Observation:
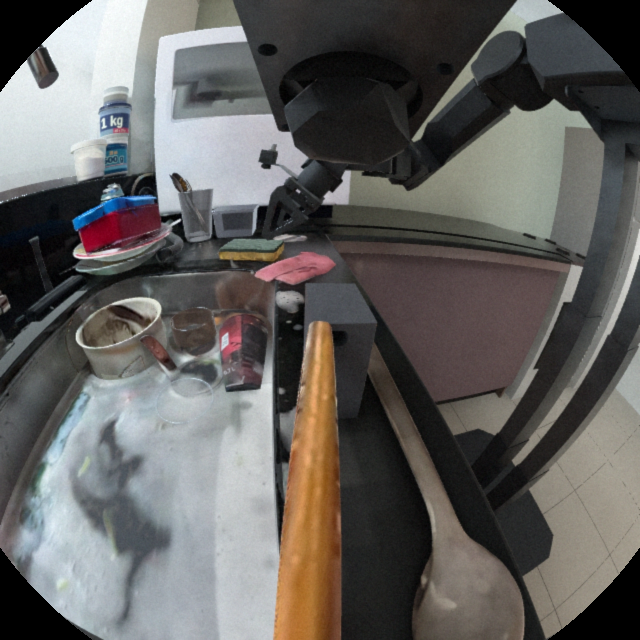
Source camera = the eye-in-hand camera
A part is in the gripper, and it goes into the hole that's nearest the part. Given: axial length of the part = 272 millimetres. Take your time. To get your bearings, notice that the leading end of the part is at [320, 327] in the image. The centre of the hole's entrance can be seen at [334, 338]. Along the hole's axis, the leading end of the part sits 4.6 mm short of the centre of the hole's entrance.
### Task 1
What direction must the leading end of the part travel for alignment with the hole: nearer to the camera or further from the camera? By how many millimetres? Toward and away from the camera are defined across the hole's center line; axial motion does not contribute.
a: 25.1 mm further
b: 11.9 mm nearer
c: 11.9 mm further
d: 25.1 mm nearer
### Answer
c
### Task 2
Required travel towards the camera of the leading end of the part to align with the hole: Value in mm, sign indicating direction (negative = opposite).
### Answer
-11.9
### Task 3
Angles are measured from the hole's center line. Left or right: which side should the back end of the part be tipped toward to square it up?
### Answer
Right
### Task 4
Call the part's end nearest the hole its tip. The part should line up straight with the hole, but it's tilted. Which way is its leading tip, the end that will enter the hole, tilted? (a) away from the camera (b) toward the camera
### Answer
b
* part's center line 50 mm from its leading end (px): [316, 413]
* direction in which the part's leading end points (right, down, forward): [0.02, -0.58, 0.82]
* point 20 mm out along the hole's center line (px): [341, 363]
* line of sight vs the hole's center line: 36°
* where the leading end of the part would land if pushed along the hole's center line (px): [319, 322]
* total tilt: 9°
